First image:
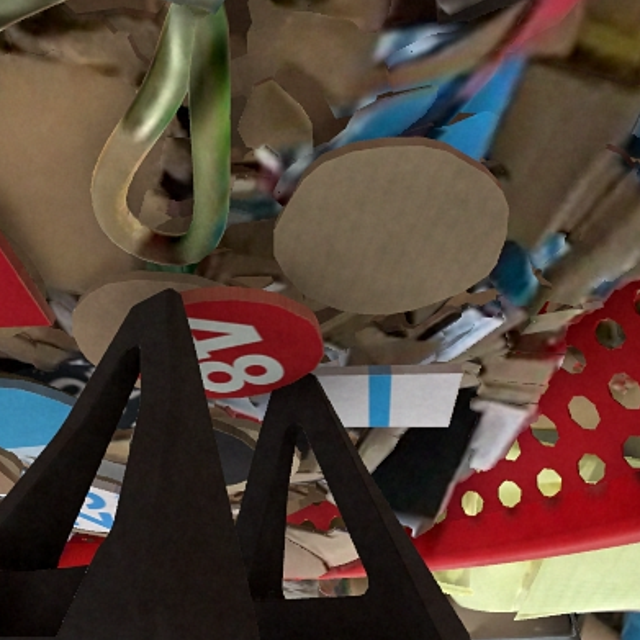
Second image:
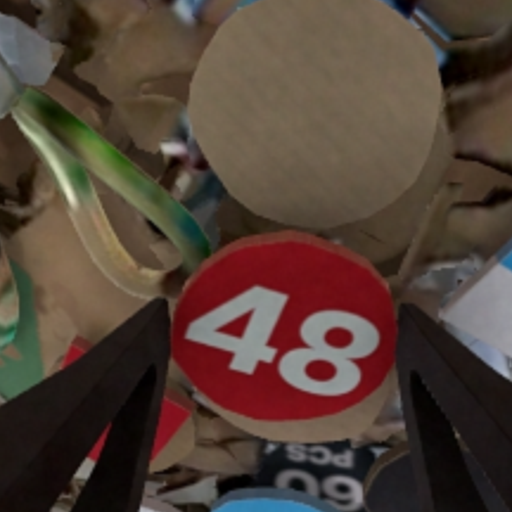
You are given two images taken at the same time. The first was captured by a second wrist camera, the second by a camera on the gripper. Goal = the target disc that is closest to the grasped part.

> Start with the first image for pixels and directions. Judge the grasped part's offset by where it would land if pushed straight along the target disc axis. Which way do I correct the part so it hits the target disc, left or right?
left
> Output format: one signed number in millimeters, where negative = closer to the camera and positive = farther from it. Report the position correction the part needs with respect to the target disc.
16.9
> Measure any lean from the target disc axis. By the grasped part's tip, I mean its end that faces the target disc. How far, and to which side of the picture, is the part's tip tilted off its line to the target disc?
7° to the left
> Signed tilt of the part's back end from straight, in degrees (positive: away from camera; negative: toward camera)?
+5°
